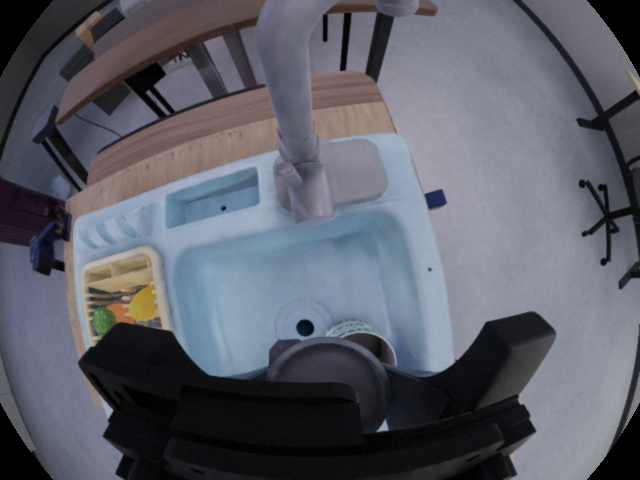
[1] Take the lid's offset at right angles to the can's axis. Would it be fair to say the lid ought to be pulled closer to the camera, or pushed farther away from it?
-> pushed

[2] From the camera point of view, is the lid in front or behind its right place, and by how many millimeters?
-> In front, 16 mm

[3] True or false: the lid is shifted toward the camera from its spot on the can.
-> True

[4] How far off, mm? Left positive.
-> 24 mm

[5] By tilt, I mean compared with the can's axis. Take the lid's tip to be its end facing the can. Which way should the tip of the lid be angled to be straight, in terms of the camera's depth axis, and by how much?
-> Toward the camera, 12.9°

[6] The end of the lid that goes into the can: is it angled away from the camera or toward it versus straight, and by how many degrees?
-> Away from the camera, 12.9°

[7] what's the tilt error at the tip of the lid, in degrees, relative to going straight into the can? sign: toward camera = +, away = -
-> -12.9°
